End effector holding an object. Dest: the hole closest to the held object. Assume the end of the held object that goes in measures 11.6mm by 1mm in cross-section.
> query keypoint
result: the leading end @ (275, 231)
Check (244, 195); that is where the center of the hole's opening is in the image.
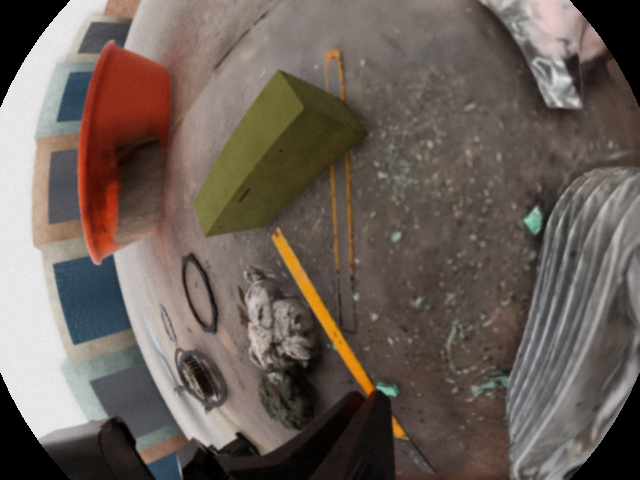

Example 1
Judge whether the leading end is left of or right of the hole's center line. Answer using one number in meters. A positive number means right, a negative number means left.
0.0076
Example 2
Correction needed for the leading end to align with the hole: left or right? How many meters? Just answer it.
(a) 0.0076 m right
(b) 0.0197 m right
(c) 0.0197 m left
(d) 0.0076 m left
d
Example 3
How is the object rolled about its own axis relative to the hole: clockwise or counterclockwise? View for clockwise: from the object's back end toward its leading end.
Counterclockwise
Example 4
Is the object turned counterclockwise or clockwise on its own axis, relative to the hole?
Counterclockwise
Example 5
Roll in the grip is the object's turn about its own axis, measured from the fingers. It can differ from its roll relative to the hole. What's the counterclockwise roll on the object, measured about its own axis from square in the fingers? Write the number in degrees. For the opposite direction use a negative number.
9
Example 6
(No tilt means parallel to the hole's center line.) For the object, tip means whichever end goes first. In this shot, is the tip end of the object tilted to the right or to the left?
It's tilted to the left.
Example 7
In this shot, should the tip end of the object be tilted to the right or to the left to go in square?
It should be tilted to the right.
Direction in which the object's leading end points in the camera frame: [-0.51, -0.85, 0.16]
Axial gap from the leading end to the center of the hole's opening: 0.0252 m
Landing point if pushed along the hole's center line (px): (257, 189)
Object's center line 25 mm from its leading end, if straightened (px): (296, 278)
